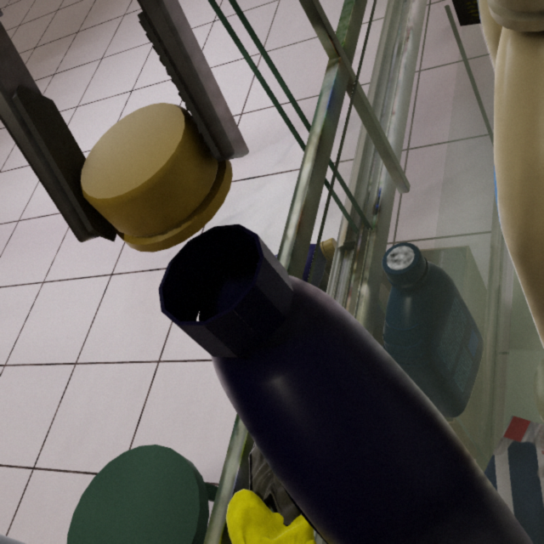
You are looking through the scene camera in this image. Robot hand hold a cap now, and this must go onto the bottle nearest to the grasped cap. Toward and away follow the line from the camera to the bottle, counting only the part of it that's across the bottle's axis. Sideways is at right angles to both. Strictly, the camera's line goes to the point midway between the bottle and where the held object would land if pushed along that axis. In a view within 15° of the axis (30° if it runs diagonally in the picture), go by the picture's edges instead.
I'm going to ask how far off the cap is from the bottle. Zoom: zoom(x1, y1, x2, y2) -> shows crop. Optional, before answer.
zoom(70, 110, 370, 410)
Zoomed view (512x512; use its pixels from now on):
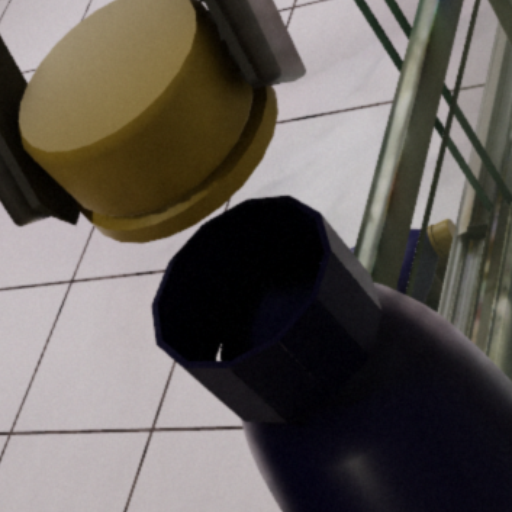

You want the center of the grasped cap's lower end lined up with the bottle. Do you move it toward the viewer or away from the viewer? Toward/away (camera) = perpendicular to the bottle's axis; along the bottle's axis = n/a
Toward

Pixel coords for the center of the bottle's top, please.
(238, 278)

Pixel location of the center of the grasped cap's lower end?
(179, 150)

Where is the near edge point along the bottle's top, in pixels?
(286, 333)

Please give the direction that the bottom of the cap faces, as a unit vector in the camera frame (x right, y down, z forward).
[0.46, 0.55, 0.70]

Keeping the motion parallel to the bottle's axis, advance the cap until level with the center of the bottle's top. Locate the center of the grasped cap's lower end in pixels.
(209, 183)

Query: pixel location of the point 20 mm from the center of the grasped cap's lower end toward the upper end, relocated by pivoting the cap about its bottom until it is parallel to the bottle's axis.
(120, 83)

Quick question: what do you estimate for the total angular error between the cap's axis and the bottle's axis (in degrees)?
0°
